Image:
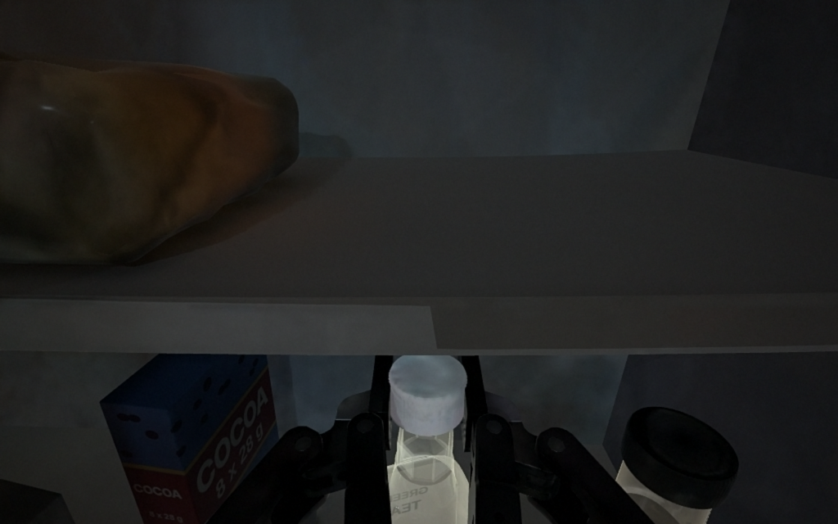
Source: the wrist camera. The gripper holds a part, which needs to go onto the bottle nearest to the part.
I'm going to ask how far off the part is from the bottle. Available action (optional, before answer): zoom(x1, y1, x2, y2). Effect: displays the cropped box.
zoom(340, 320, 510, 490)
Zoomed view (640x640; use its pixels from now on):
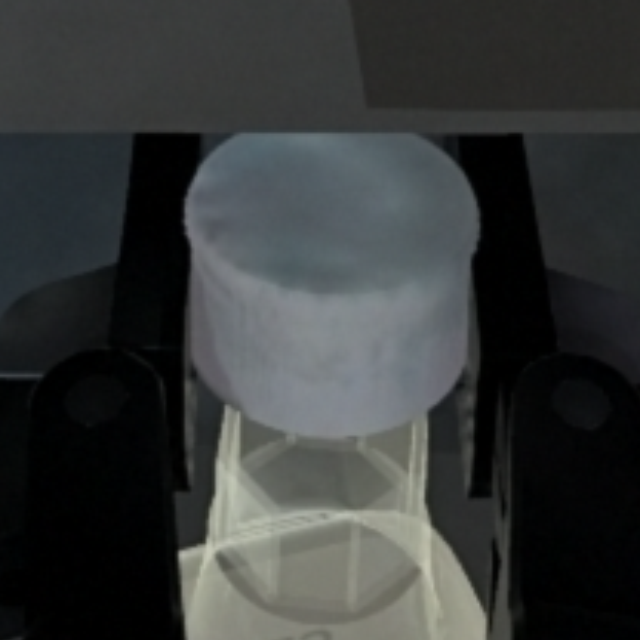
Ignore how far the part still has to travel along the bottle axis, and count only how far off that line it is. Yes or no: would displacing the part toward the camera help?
No
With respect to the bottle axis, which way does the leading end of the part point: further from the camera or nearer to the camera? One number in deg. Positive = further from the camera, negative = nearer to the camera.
-1
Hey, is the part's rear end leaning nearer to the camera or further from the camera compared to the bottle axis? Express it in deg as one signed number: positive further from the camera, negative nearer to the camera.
1
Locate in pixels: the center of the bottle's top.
x=324, y=434
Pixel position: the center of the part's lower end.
x=327, y=326
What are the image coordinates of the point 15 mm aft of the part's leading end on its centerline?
x=331, y=209
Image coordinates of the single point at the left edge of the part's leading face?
x=184, y=318
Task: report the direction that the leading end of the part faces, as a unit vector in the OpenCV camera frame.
[-0.02, 0.93, 0.36]
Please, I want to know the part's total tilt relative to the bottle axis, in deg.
1°
